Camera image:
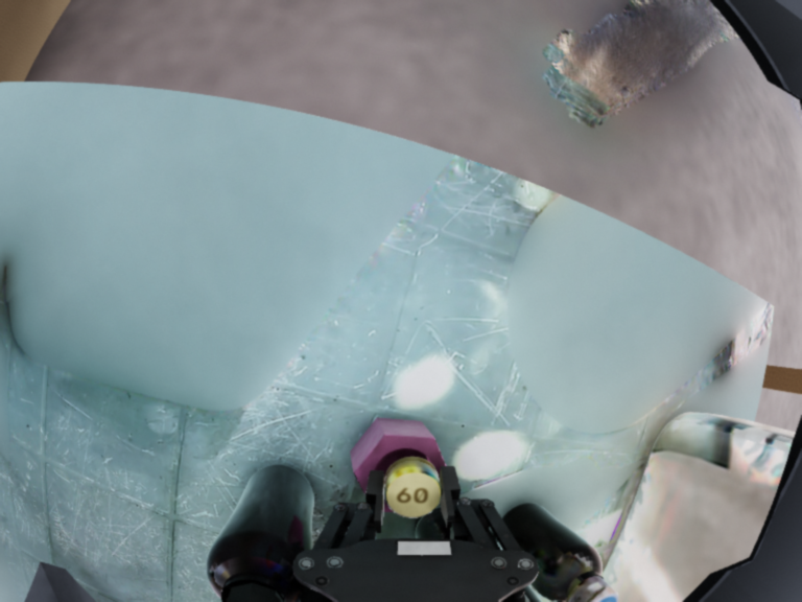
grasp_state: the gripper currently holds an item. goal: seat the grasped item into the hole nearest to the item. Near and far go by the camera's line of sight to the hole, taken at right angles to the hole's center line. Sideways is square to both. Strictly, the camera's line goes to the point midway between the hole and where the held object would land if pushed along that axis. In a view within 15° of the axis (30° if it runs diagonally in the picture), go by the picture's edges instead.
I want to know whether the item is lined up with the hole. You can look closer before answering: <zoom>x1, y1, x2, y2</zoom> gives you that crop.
<zoom>360, 420, 470, 530</zoom>
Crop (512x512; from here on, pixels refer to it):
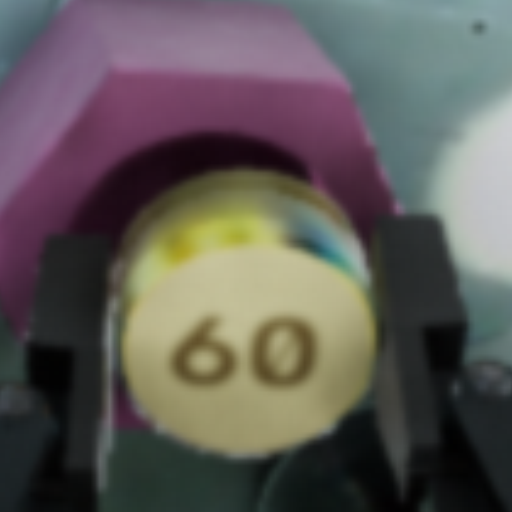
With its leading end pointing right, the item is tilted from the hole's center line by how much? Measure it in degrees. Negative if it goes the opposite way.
+10
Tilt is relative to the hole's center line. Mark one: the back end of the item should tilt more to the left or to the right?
right
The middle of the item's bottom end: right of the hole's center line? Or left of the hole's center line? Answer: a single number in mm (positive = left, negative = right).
-2.9
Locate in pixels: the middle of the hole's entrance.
(203, 262)
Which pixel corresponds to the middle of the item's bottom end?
(240, 279)
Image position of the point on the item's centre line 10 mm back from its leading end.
(243, 319)
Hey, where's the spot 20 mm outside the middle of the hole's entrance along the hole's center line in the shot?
(239, 339)
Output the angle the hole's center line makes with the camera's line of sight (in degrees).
27 degrees
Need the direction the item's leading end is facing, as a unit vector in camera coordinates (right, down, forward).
[-0.01, -0.01, 1.00]
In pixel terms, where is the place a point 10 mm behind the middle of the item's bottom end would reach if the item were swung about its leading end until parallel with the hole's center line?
(259, 317)
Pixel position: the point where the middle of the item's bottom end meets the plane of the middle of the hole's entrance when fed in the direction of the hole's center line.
(230, 259)
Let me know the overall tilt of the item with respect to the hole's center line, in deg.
10 degrees
